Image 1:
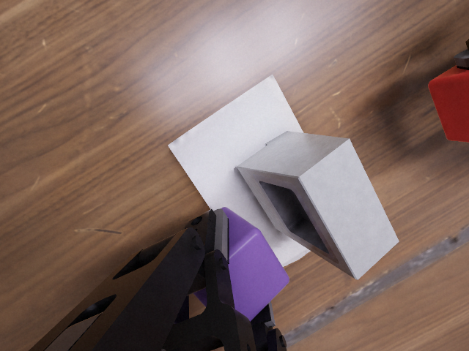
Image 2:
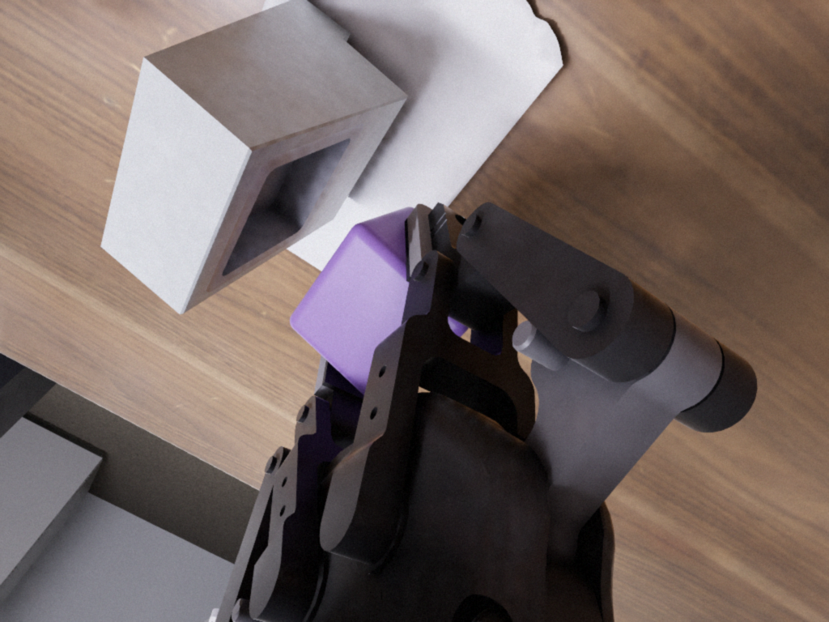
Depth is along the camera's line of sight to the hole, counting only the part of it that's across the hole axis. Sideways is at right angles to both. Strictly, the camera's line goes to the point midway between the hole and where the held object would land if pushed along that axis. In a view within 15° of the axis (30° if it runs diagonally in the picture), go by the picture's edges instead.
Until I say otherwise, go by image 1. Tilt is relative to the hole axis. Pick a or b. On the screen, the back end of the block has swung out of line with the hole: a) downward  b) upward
a
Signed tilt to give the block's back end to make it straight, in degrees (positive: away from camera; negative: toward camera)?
+3°
